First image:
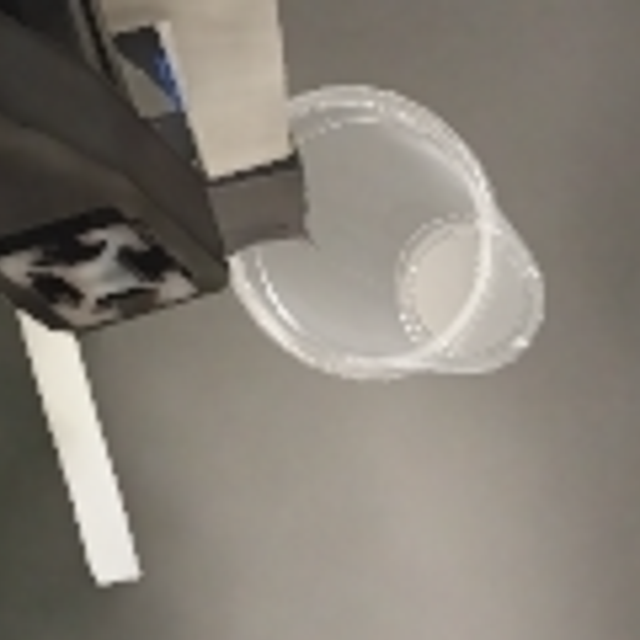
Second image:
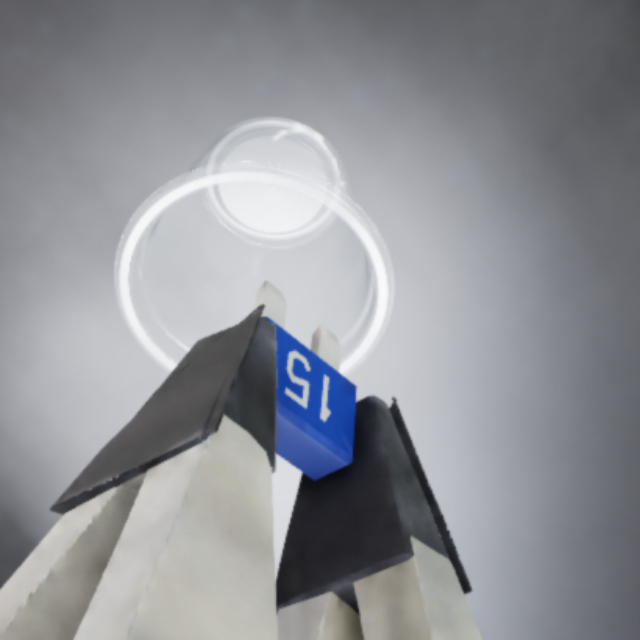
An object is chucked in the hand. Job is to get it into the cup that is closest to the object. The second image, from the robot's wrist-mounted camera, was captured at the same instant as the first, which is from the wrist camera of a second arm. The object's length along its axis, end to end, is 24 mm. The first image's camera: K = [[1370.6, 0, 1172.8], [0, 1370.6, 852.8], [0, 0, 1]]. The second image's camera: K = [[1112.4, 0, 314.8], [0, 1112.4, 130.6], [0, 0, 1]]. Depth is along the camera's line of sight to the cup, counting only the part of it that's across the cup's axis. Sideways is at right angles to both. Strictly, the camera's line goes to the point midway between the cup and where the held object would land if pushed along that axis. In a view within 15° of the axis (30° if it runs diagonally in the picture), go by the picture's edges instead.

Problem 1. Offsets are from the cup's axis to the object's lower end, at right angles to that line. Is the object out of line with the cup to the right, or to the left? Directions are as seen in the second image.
right
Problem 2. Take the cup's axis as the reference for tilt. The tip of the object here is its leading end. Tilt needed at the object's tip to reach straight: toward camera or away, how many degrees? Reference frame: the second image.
Away, 13°
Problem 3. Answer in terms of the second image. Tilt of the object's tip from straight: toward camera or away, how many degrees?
Toward, 13°
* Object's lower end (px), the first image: (298, 203)
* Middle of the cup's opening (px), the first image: (357, 232)
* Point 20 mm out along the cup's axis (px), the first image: (274, 187)
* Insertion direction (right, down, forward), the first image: [-0.01, -0.13, 0.99]
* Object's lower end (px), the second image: (301, 308)
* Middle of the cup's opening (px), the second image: (252, 291)
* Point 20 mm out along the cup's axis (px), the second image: (237, 373)
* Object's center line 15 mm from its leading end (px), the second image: (291, 387)
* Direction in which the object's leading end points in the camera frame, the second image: [0.08, -0.62, 0.78]
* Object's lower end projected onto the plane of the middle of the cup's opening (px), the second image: (302, 296)
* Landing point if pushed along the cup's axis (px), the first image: (310, 210)
